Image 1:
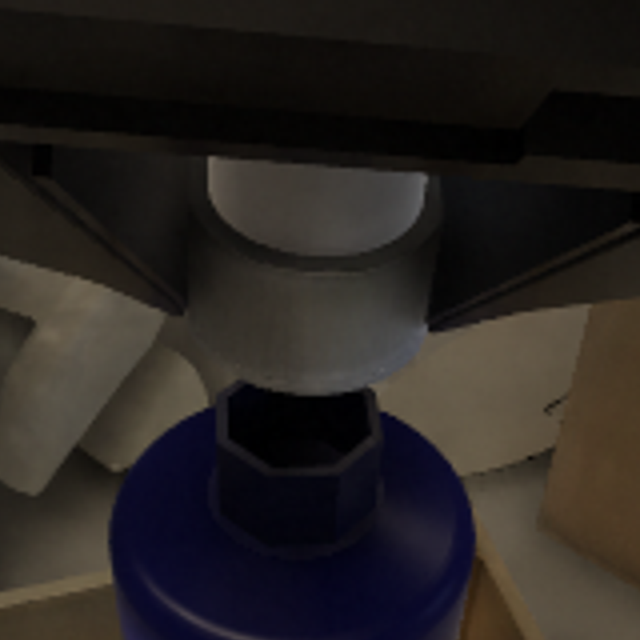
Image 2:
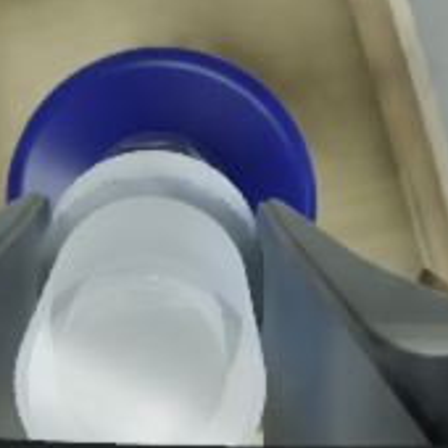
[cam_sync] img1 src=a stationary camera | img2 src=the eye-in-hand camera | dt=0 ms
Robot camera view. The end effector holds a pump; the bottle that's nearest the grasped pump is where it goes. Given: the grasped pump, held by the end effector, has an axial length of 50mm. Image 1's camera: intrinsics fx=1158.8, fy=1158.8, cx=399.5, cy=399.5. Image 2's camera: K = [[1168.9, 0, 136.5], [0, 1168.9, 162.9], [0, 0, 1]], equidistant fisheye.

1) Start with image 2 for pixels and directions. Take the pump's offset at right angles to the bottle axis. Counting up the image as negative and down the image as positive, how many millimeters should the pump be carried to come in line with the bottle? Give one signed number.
-2.9 mm
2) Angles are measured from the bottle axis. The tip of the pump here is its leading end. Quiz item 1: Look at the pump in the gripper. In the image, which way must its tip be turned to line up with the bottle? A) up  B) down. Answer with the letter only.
B
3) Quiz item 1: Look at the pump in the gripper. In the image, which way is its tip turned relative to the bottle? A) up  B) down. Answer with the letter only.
A
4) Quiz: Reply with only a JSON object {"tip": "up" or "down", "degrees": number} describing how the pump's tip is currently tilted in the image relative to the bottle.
{"tip": "up", "degrees": 5}
